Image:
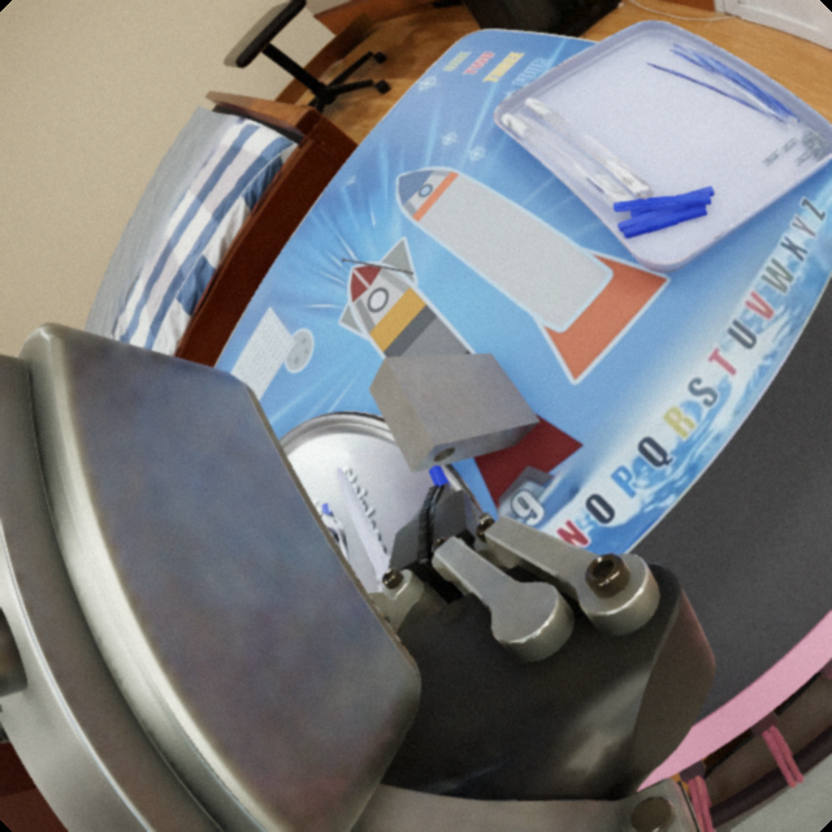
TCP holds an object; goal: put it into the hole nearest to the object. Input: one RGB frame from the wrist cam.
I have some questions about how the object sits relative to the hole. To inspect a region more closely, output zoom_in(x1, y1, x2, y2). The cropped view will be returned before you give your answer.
zoom_in(340, 380, 470, 510)
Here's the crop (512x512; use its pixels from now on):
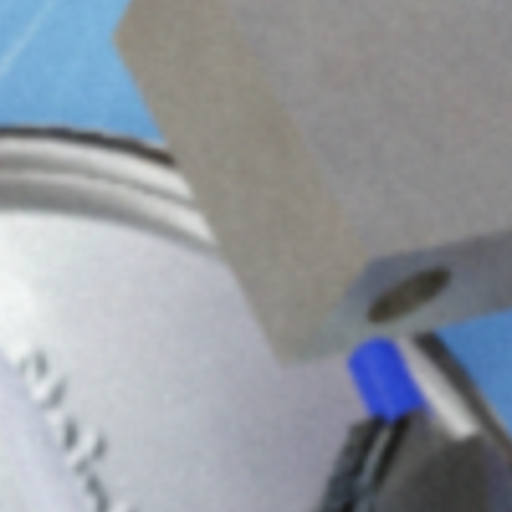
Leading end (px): (367,347)
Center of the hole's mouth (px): (409,295)
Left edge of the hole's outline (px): (366,319)
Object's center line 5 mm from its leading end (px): (386,386)
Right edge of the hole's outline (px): (451,272)
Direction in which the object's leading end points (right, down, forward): [-0.38, -0.75, 0.53]
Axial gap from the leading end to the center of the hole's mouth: 3.7 mm
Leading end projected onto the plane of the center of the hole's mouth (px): (352,319)
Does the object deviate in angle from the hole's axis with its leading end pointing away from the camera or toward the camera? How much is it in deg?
Away, 6 degrees
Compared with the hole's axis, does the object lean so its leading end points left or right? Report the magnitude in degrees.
Right, 2 degrees
